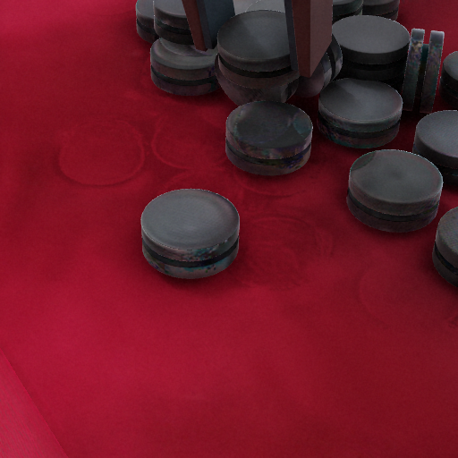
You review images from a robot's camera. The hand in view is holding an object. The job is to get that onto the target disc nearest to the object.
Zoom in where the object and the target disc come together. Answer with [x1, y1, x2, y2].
[150, 0, 350, 200]
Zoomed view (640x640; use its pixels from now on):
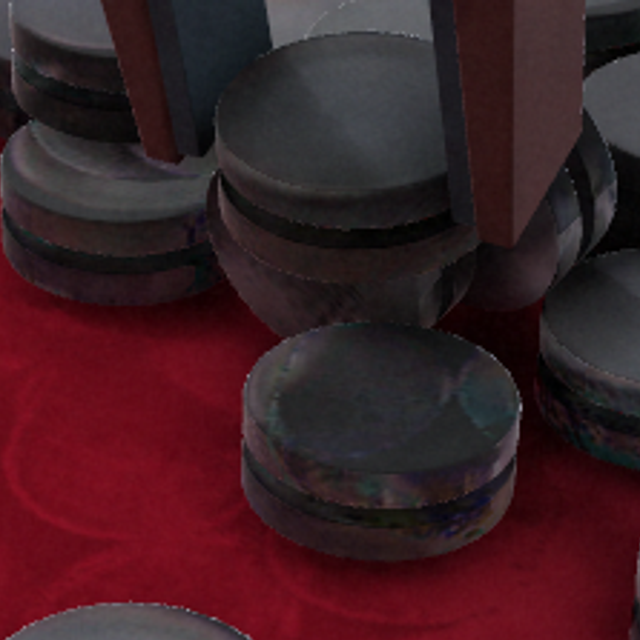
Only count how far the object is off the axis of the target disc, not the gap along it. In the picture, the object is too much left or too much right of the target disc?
Too much left
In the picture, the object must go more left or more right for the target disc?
More right
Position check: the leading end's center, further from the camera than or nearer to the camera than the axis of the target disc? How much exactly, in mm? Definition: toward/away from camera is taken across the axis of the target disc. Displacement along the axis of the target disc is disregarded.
10 mm further
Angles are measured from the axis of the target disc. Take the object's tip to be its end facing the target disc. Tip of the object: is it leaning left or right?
Right.
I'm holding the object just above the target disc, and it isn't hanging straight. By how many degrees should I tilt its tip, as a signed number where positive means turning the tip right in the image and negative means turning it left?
-3°
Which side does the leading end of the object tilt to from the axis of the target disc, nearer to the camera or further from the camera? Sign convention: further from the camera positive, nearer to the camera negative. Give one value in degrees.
6
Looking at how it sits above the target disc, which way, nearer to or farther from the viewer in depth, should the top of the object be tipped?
Away from the viewer
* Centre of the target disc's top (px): (381, 393)
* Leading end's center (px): (361, 200)
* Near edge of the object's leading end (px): (357, 286)
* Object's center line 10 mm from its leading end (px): (359, 129)
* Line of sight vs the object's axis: 55 degrees
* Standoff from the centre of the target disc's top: 20 mm
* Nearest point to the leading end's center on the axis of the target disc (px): (389, 245)
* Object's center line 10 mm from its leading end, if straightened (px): (364, 124)
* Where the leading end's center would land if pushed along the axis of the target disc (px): (354, 347)
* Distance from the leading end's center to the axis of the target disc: 10 mm
